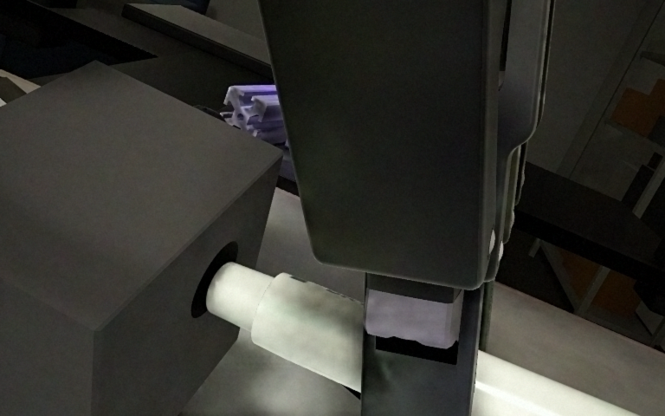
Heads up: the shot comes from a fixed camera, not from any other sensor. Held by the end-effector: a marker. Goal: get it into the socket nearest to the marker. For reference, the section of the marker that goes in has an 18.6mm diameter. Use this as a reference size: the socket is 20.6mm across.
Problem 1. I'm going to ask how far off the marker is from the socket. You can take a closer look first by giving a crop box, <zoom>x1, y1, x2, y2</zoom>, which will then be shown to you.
<zoom>120, 146, 390, 416</zoom>
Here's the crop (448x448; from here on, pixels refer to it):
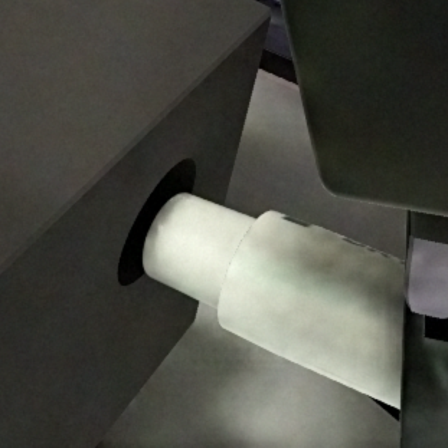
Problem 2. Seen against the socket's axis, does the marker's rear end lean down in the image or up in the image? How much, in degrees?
5 degrees up
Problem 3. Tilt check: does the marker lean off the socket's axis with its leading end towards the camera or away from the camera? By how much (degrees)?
7 degrees away
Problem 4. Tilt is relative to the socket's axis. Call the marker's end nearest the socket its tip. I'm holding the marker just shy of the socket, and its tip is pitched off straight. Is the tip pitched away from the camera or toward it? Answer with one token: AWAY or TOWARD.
AWAY
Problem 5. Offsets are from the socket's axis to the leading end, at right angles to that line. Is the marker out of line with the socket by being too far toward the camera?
No
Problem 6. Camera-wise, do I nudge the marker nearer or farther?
nearer
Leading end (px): x=164, y=232
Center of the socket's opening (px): x=158, y=221
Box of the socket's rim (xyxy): [117, 158, 195, 285]
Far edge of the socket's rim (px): x=174, y=230
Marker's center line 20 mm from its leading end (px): x=286, y=284
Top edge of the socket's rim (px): x=192, y=159
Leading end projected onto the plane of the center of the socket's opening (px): x=156, y=228
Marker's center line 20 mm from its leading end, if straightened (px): x=284, y=296
